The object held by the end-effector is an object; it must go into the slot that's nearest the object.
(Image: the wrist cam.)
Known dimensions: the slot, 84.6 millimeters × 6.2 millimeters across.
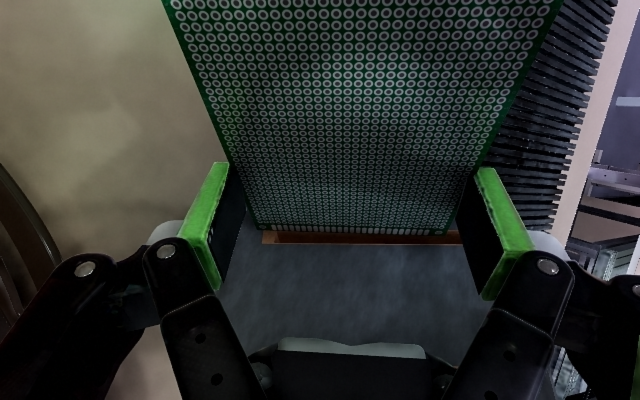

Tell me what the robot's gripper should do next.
Shift the object 10.2 mm to the right. Then slide it straight in.
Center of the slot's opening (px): (372, 237)
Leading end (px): (349, 231)
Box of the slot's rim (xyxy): [274, 230, 476, 244]
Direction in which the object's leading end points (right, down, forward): [0.05, 0.54, 0.84]
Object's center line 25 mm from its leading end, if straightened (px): (349, 199)
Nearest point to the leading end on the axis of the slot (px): (373, 235)
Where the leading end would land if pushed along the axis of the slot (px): (349, 233)
